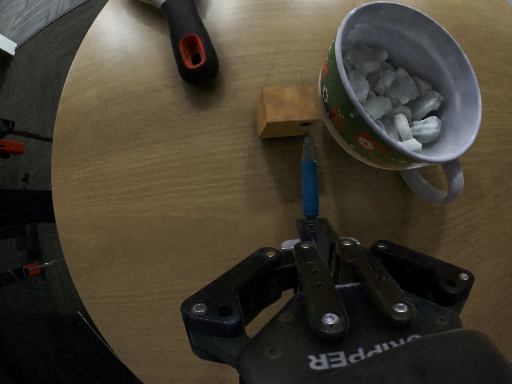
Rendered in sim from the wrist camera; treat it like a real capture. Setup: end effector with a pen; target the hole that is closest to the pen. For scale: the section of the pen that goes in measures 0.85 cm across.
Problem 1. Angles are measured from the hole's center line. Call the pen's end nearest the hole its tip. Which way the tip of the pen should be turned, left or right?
It should be turned to the left.
